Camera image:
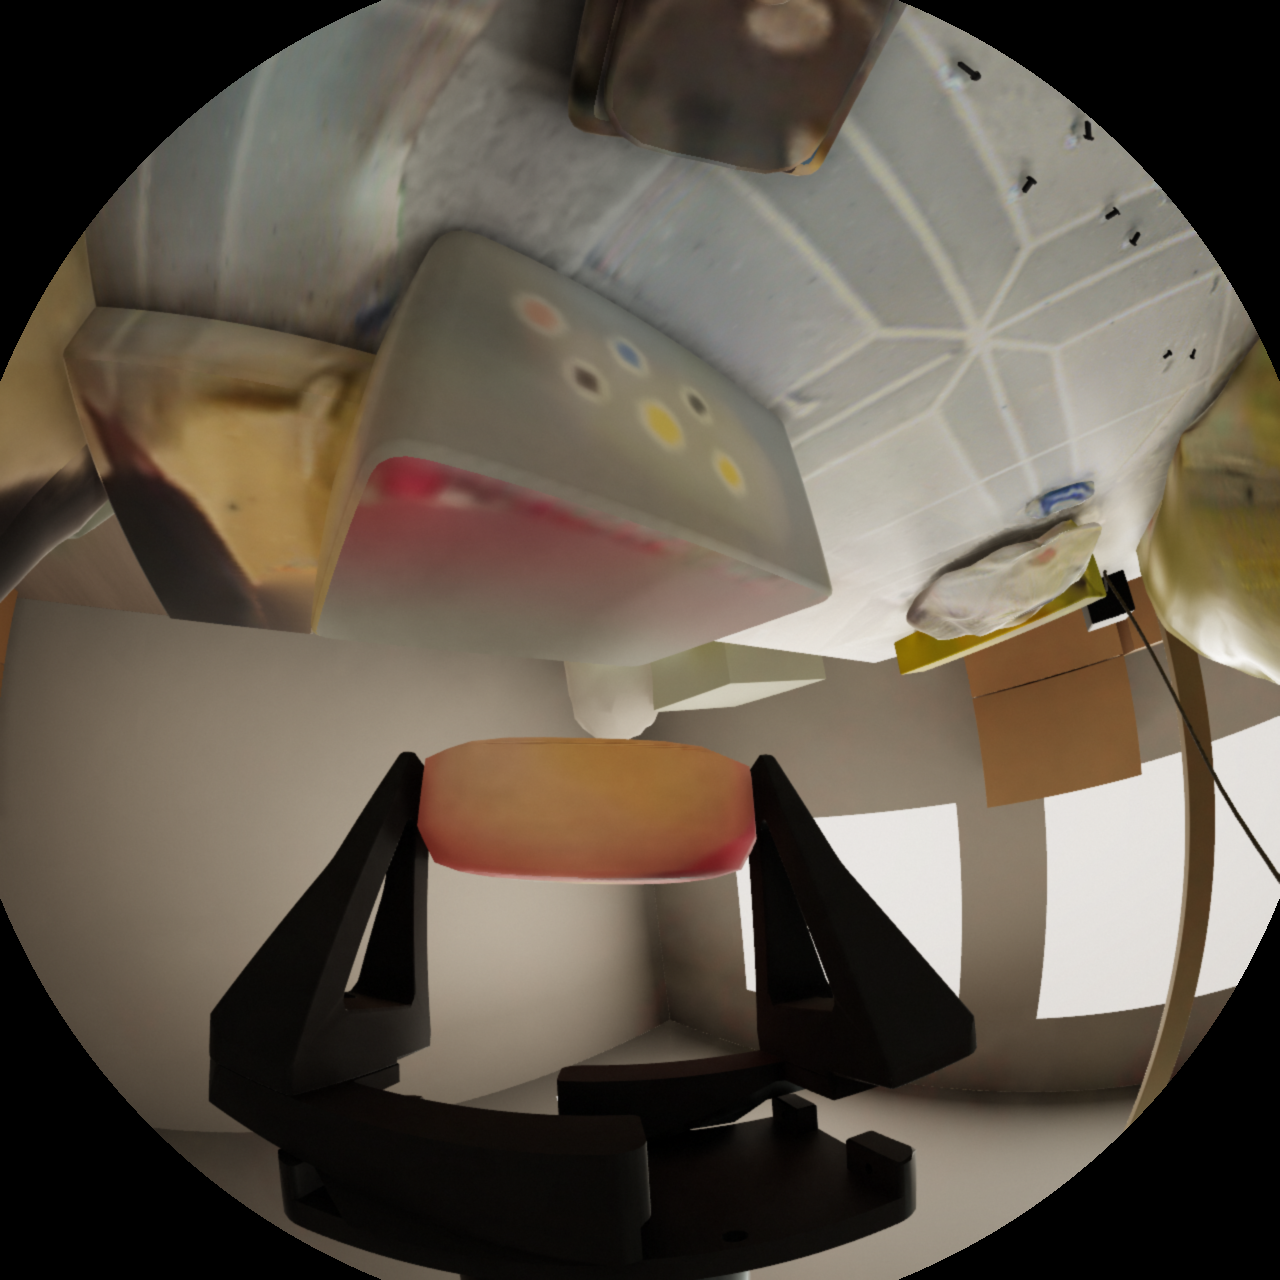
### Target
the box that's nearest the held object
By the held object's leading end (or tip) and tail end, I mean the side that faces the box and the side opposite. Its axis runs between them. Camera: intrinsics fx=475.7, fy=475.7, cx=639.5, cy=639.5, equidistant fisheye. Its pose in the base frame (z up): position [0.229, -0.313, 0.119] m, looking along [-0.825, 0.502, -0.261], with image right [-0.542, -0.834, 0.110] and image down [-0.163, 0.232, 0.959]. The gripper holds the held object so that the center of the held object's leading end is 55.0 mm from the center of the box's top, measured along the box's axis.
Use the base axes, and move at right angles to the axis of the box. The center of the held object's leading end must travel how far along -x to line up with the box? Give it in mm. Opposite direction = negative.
-26.0
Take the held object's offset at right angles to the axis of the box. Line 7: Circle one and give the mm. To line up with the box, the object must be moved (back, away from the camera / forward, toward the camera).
Forward, toward the camera, 33.6 mm
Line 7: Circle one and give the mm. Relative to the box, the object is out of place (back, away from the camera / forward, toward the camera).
Back, away from the camera, 33.6 mm
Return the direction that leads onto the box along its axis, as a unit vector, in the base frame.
[0.00, 0.00, -1.00]
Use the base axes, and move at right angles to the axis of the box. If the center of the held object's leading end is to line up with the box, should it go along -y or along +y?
-y
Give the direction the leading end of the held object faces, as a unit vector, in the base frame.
[-0.26, 0.06, -0.96]
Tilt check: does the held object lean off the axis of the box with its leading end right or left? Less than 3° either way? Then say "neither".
Right
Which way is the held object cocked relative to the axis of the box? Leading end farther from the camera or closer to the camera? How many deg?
14° farther
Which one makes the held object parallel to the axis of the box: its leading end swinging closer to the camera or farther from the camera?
Closer
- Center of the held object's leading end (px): (591,800)
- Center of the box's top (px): (574,614)
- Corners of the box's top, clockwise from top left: (373,437), (841,597), (637,668), (308,637)
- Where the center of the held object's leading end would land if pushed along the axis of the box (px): (576,644)
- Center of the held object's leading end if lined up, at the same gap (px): (592,808)
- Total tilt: 16°
